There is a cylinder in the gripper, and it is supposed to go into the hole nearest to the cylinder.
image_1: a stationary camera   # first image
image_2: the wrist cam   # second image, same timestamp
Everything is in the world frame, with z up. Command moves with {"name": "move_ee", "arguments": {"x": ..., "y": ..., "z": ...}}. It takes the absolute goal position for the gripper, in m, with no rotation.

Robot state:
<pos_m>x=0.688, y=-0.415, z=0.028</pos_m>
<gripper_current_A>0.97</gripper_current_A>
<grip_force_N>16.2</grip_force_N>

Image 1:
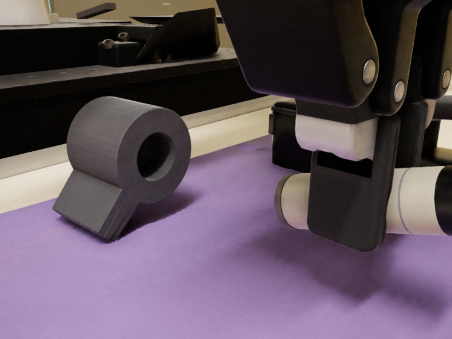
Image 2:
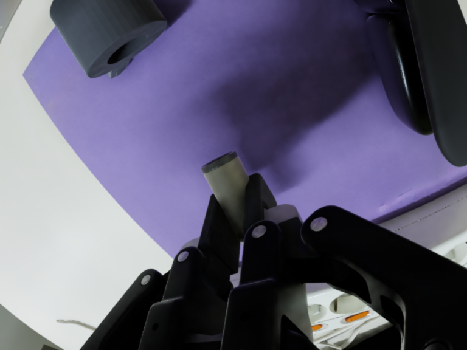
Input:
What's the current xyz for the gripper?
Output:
x=0.688, y=-0.415, z=0.028
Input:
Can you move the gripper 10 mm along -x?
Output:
{"name": "move_ee", "arguments": {"x": 0.678, "y": -0.415, "z": 0.028}}
